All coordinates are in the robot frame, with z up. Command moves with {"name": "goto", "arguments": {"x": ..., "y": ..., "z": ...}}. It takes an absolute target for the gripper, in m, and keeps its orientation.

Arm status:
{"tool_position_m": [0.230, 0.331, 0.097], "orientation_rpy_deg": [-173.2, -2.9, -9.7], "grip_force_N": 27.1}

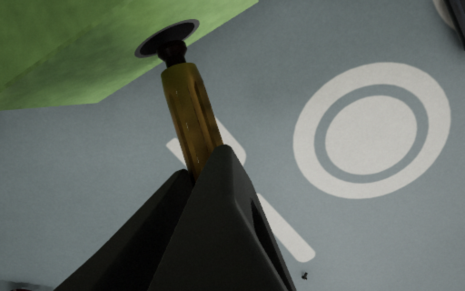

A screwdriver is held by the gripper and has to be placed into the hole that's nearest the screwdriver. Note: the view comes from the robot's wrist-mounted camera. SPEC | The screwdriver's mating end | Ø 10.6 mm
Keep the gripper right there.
{"name": "goto", "arguments": {"x": 0.230, "y": 0.331, "z": 0.097}}
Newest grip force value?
27.1 N
